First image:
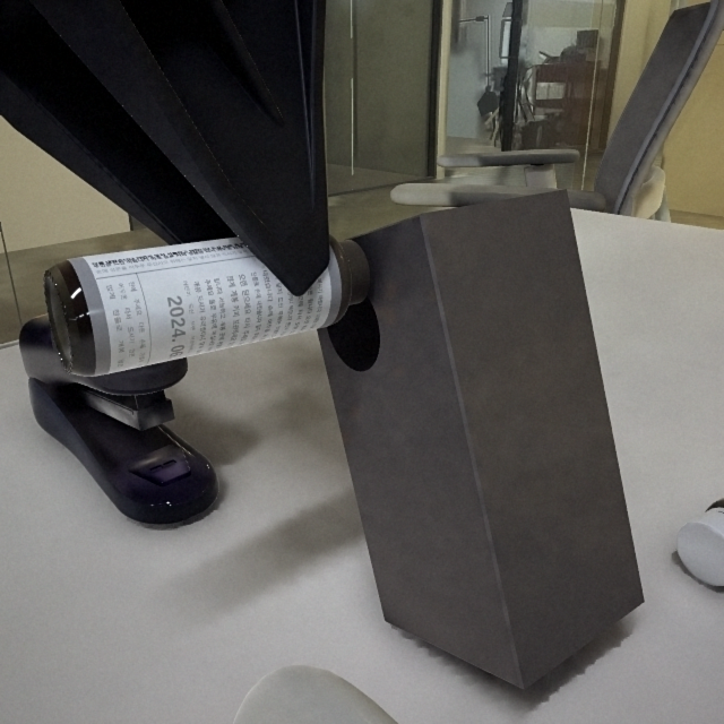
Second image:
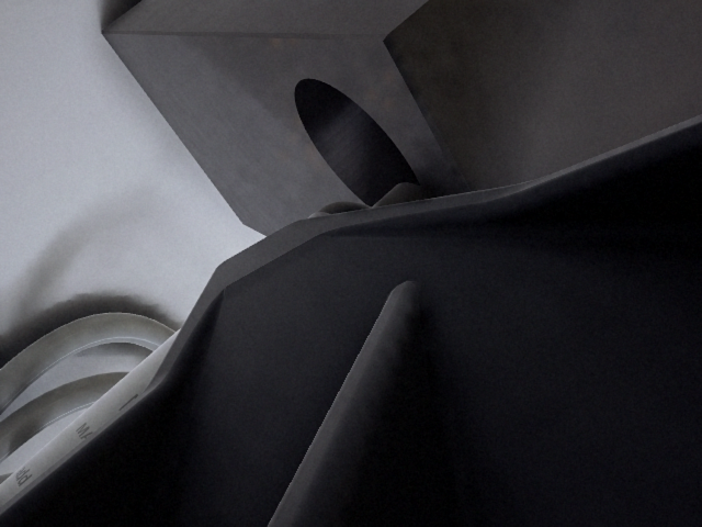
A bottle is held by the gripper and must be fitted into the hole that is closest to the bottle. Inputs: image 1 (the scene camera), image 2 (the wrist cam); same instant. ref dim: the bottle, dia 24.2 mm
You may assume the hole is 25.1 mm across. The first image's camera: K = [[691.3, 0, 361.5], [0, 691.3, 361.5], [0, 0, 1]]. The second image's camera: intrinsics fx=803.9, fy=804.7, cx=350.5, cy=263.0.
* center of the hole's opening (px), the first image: (351,325)
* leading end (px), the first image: (352,271)
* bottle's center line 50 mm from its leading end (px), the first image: (156,305)
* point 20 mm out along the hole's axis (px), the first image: (285,343)
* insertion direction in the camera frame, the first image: [0.81, -0.24, 0.54]
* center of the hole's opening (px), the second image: (359,157)
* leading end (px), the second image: (439,233)
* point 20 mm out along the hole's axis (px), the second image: (247,255)
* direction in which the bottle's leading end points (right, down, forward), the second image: [0.71, -0.64, 0.29]
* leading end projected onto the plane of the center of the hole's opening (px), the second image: (447,225)
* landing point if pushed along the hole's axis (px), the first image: (357,270)

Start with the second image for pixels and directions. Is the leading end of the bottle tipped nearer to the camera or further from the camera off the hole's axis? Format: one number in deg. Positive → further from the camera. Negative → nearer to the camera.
2

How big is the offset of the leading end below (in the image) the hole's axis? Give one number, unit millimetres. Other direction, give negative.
14

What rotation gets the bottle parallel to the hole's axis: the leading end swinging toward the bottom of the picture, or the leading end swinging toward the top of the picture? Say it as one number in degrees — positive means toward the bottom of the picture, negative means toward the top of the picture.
0

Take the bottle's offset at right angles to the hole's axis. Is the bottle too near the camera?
Yes

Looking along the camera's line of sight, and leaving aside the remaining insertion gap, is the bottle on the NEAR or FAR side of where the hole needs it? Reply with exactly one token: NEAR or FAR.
NEAR
